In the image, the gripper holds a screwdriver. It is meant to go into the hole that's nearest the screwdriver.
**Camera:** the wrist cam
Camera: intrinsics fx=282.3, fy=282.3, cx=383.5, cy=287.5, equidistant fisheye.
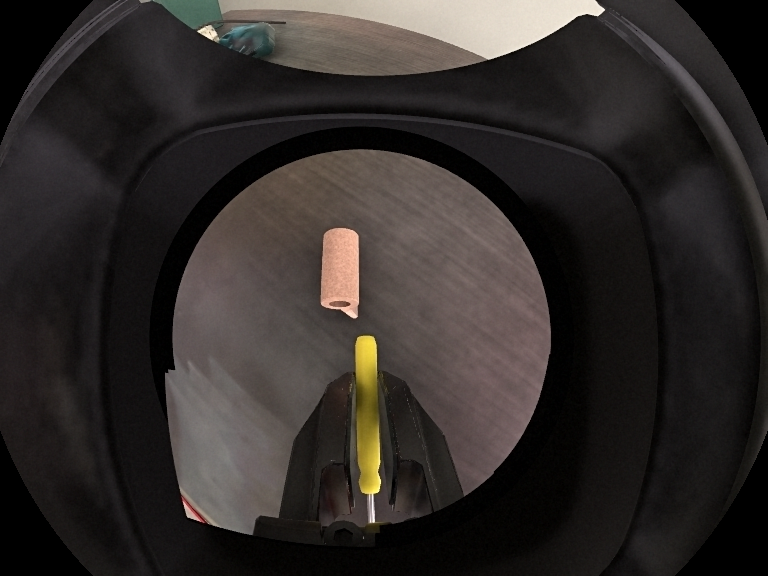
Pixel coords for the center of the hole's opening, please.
(339, 304)
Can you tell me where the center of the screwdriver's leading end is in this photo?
(365, 337)
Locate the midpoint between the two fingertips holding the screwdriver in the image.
(366, 375)
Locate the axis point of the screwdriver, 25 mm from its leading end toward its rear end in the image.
(367, 399)
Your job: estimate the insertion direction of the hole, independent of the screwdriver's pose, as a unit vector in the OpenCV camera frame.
[-0.04, -0.94, 0.34]
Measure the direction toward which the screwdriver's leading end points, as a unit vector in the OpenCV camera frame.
[-0.03, -0.91, 0.41]
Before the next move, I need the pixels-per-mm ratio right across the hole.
2.3
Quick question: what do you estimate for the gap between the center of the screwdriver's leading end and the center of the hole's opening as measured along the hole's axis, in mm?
15.5
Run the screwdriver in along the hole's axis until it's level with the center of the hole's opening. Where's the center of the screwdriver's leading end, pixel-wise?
(364, 301)
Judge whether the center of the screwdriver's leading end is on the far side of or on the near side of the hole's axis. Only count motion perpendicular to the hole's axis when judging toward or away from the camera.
near side
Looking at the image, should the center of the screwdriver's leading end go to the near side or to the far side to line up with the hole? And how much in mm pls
4.1 mm to the far side
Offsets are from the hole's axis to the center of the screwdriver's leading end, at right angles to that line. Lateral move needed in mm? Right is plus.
-10.7 mm
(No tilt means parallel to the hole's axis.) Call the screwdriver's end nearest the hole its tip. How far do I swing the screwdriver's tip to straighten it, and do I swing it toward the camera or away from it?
4.7°, toward the camera
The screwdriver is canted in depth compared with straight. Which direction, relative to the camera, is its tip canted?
Away from the camera
